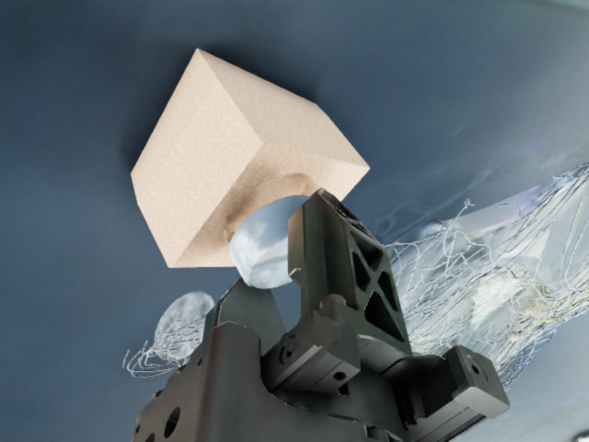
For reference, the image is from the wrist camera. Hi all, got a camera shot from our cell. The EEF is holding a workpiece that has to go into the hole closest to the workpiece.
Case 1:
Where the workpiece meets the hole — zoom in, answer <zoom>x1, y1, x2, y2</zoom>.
<zoom>160, 110, 380, 330</zoom>
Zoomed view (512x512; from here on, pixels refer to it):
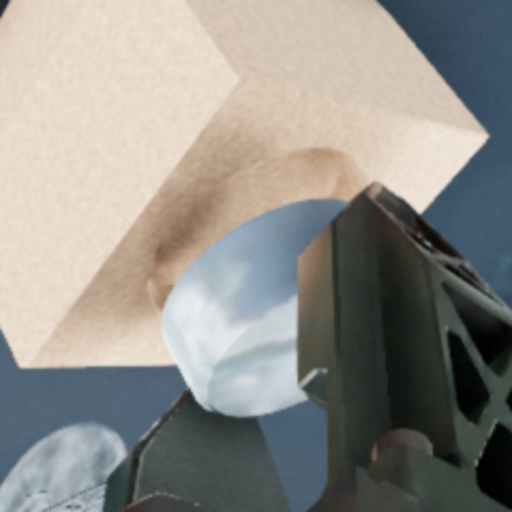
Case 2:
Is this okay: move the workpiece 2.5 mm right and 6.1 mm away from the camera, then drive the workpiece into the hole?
Yes. It's already straight, so go ahead.
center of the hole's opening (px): [261, 238]
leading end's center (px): [268, 279]
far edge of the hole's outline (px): [291, 287]
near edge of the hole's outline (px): [224, 180]
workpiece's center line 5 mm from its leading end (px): [283, 304]
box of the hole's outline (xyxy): [147, 147, 367, 320]
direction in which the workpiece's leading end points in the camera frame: [-0.48, -0.74, 0.48]
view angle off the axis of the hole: 60 degrees
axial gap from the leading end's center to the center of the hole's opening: 10.4 mm
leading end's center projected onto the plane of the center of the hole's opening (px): [237, 230]
